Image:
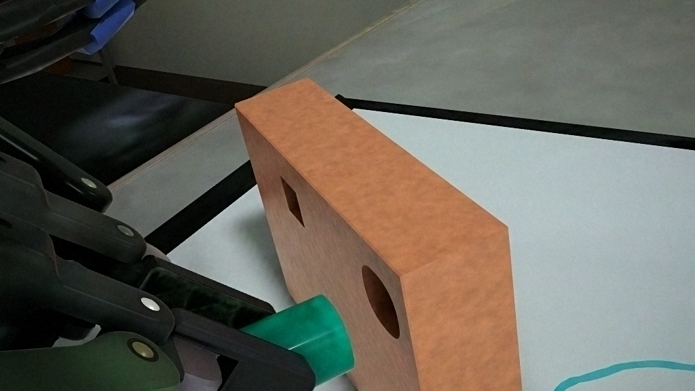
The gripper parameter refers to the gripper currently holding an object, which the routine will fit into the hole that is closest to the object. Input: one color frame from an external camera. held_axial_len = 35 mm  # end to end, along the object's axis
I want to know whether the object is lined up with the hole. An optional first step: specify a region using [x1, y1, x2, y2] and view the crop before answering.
[240, 191, 440, 391]
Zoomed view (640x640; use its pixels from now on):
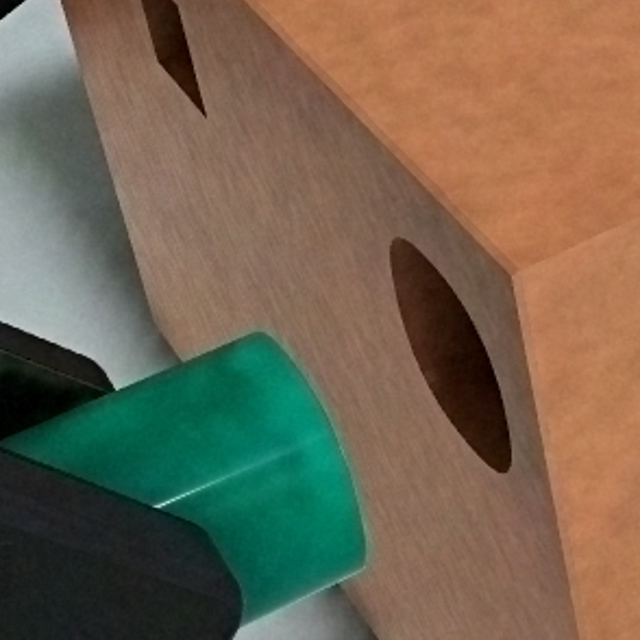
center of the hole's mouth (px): [449, 354]
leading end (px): [311, 448]
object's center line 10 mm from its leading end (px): [190, 502]
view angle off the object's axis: 77.8°
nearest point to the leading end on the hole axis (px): [287, 430]
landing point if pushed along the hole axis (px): [478, 370]
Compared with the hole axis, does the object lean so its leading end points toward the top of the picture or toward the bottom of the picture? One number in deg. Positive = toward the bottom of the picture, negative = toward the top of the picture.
+1.0
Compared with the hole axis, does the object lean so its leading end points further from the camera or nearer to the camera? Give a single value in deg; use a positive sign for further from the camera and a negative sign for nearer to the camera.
+0.7
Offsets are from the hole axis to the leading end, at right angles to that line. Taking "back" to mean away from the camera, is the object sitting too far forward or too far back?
too far forward
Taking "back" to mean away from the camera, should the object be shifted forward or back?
back
